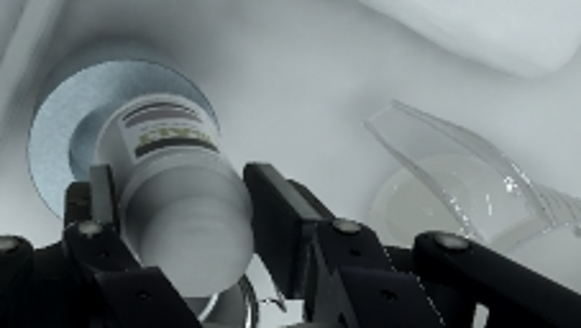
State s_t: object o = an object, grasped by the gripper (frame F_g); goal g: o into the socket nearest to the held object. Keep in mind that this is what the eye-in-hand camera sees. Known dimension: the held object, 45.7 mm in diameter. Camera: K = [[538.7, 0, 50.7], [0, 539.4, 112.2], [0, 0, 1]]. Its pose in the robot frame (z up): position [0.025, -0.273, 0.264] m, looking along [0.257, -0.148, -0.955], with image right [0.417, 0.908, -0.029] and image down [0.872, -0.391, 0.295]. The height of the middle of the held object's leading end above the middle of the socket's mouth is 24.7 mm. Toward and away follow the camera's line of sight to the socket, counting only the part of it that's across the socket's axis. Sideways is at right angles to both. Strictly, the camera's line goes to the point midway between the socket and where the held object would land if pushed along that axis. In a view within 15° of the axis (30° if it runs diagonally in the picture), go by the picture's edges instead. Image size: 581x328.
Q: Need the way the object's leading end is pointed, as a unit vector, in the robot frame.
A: [0.00, 0.00, -1.00]

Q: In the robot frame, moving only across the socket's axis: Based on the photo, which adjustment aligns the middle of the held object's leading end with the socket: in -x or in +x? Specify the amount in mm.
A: 5.9 mm +x

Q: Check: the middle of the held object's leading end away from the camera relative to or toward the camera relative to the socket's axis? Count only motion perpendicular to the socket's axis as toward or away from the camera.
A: Toward

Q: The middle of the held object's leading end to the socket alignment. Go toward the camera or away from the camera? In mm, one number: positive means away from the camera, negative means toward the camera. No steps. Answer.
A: 6.8

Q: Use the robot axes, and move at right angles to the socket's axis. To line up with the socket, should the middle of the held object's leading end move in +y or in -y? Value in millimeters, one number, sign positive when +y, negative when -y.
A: -12.9

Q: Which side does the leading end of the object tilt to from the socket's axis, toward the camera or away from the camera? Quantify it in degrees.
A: 0 degrees

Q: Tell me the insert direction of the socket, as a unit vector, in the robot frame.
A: [0.00, 0.00, -1.00]

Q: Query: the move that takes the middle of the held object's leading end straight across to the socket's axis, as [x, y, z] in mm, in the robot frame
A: [5.9, -12.9, 0.0]
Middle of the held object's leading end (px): (156, 151)
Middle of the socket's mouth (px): (123, 154)
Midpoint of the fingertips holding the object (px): (175, 192)
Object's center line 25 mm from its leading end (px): (168, 180)
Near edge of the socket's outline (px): (105, 103)
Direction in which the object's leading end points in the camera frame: [0.03, -0.30, 0.95]
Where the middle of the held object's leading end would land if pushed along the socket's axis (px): (147, 130)
